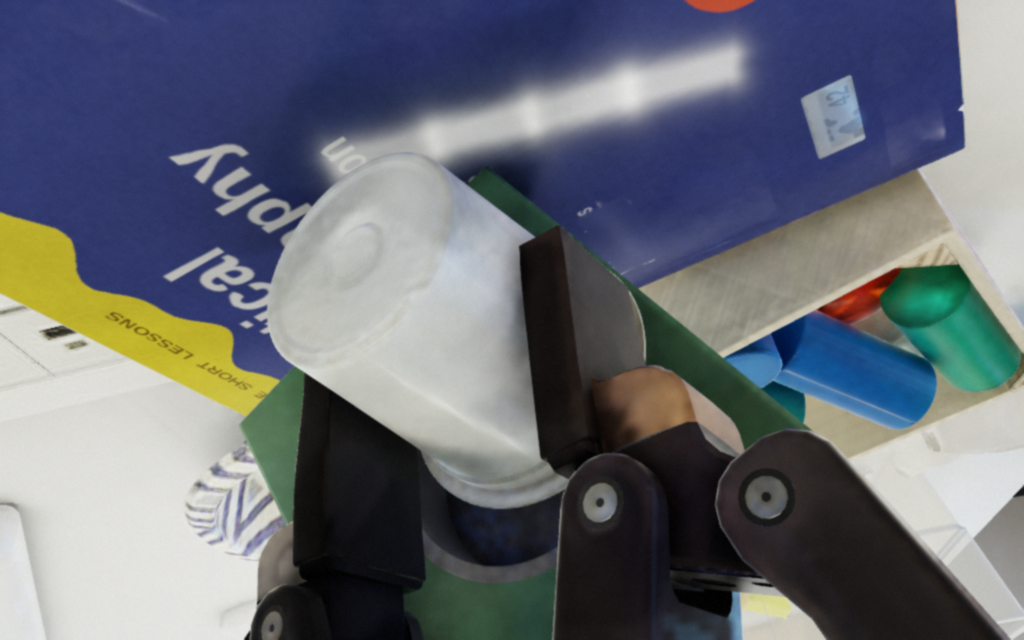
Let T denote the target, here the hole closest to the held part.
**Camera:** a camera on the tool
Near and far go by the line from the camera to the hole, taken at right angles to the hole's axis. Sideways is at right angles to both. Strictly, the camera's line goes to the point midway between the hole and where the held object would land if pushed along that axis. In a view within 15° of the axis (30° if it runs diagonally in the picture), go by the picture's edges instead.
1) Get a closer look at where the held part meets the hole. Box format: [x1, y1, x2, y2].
[230, 40, 830, 640]
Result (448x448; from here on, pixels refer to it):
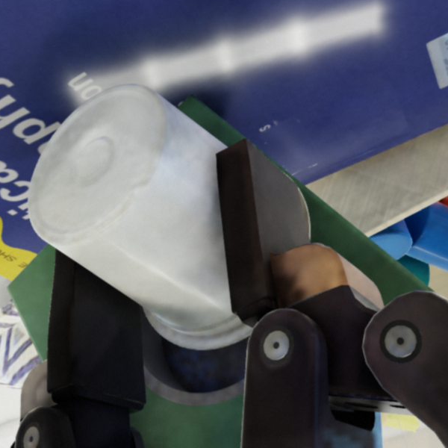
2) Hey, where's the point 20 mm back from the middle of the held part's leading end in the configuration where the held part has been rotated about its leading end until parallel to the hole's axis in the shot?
(174, 214)
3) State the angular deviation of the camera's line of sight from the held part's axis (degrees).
42.6
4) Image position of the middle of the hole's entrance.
(208, 295)
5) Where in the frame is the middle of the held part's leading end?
(218, 250)
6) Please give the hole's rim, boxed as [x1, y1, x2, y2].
[130, 209, 297, 392]
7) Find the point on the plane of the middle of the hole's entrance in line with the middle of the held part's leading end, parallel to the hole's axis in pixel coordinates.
(243, 270)
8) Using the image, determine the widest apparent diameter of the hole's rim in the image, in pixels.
193
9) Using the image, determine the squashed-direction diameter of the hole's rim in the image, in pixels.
155
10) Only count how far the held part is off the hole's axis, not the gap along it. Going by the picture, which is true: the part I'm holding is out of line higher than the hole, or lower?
higher
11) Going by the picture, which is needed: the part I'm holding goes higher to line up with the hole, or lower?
lower
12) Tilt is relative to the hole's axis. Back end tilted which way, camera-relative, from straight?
Away from the camera.
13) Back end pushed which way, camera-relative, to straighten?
Toward the camera.
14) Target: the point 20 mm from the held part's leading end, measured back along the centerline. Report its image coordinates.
(169, 214)
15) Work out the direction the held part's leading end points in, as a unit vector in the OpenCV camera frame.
[0.56, 0.45, 0.70]
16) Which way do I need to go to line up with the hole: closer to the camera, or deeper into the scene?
Deeper into the scene.
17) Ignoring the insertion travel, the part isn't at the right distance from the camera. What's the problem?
It's too close to the camera.
